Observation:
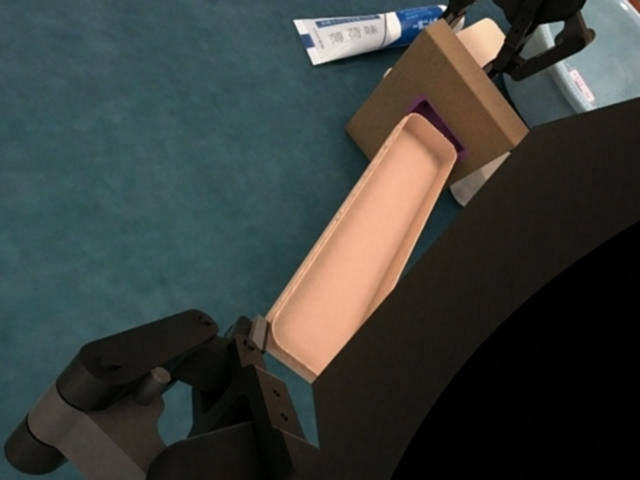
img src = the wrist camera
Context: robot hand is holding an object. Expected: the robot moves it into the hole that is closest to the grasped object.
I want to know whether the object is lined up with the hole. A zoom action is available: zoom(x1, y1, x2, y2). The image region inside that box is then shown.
zoom(190, 30, 520, 360)
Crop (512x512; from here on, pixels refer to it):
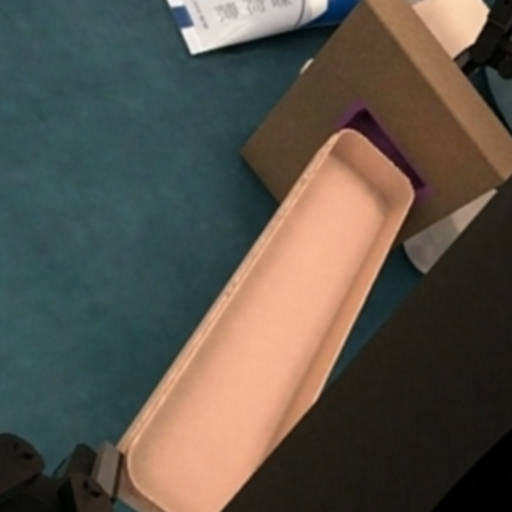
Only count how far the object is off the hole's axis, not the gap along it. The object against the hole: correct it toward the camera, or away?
away
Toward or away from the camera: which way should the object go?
Away from the camera
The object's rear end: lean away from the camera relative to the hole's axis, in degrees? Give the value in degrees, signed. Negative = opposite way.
-6
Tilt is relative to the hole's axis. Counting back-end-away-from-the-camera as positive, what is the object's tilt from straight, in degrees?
-6 degrees
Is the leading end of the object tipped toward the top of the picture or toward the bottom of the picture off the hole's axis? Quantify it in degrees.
14° up
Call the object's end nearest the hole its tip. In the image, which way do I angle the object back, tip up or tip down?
Tip down
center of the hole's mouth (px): [382, 157]
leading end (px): [371, 164]
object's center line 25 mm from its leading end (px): [354, 193]
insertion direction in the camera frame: [0.69, -0.55, 0.47]
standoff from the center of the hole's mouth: 11.8 mm
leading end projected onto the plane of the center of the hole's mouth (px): [384, 154]
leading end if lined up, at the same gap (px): [369, 167]
